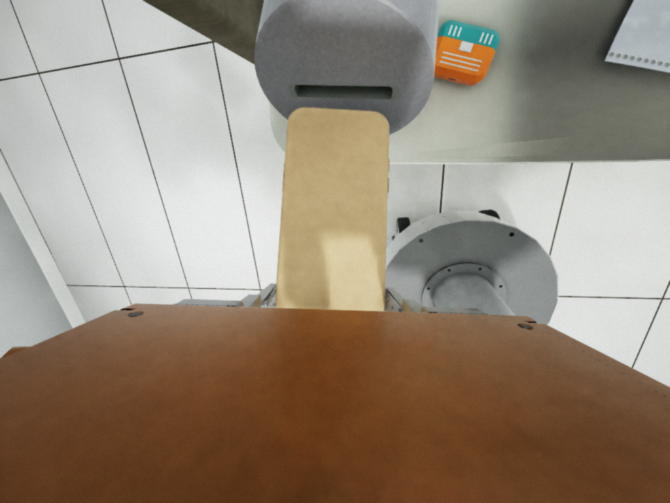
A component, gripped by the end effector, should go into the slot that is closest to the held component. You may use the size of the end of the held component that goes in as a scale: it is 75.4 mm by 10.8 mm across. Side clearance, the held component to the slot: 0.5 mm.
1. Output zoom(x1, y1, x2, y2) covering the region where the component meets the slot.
zoom(220, 70, 540, 390)
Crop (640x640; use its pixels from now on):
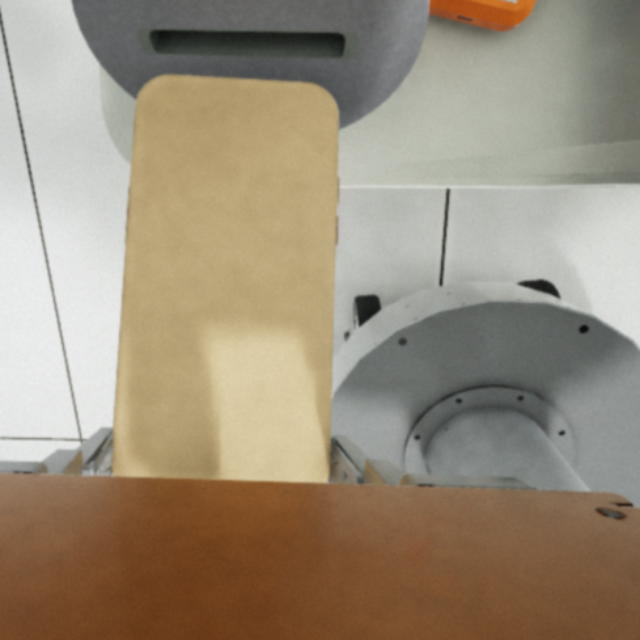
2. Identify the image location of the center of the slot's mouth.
(245, 43)
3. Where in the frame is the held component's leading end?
(238, 84)
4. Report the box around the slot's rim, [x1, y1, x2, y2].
[147, 29, 346, 57]
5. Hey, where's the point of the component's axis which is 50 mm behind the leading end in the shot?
(232, 212)
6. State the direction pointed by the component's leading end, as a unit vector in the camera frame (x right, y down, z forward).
[0.05, -0.99, 0.10]
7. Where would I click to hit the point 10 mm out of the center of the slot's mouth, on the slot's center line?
(242, 66)
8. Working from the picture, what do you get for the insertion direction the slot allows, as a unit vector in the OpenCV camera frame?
[0.12, -0.98, 0.14]
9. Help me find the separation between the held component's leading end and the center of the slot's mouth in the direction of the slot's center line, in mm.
20.7 mm
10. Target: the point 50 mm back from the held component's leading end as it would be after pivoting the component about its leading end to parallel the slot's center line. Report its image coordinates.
(222, 209)
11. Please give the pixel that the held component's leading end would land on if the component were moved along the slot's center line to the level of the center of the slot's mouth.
(245, 34)
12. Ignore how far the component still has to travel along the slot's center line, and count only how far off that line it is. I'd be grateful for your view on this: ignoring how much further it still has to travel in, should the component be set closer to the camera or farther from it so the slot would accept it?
farther
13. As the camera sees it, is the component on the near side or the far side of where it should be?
the near side
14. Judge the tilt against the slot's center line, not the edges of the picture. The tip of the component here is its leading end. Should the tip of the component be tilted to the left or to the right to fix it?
The tip should be tilted to the right.
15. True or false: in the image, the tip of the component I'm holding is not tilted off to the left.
False
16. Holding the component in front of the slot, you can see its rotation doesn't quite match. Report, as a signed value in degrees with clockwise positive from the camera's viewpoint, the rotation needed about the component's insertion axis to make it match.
-8 degrees
